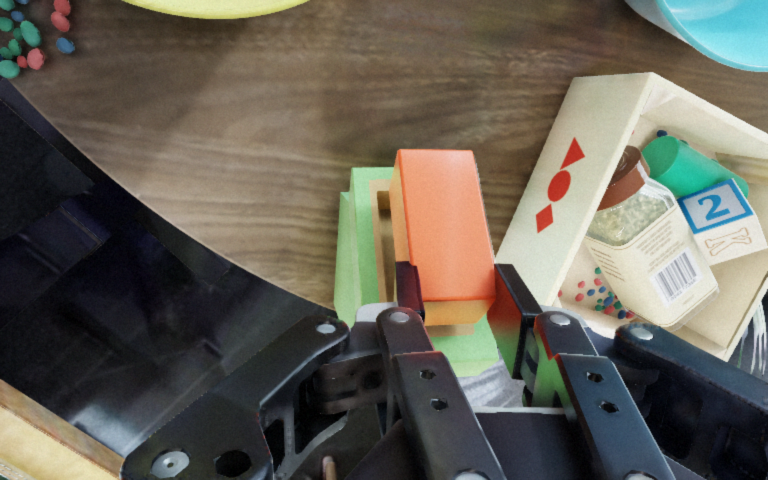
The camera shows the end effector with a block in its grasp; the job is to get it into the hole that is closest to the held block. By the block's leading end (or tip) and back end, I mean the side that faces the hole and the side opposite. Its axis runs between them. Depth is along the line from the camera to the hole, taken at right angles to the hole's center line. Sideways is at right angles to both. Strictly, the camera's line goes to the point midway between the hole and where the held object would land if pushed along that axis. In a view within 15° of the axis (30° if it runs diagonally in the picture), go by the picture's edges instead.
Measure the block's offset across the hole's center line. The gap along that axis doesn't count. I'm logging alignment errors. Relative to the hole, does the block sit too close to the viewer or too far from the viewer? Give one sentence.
It sits too close to the viewer.
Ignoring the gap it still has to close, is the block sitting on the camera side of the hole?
Yes
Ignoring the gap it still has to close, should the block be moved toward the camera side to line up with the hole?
No
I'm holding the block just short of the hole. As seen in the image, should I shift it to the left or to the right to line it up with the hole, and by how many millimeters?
To the left, 5 mm
